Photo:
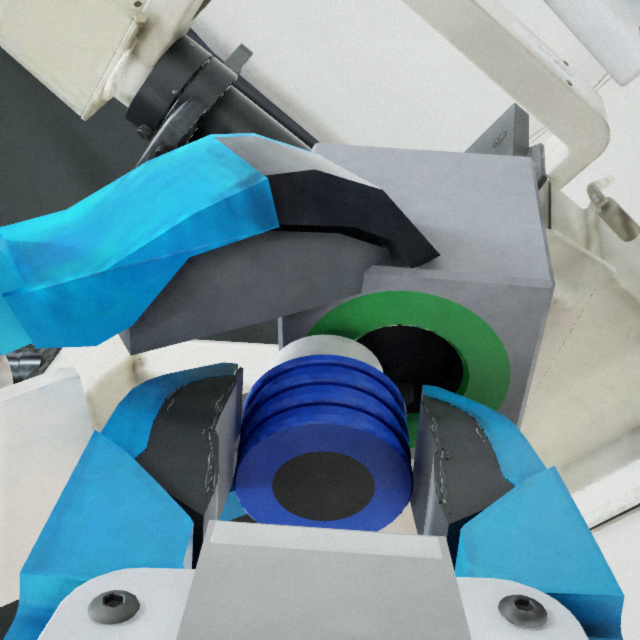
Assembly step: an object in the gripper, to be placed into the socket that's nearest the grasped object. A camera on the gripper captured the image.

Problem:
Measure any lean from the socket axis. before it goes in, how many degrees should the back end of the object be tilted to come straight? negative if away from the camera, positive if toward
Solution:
-3°

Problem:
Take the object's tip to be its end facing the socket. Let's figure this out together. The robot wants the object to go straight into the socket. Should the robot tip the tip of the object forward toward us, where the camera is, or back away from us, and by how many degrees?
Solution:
Forward toward us, 3 degrees.

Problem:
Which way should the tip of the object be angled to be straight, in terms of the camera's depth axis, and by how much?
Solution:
Toward the camera, 3°

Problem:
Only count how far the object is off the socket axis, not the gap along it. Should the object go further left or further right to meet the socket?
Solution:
right

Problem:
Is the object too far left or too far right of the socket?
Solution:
left

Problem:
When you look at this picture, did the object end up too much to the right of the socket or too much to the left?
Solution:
left

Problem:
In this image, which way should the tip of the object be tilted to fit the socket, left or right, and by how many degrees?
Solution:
Right, 6 degrees
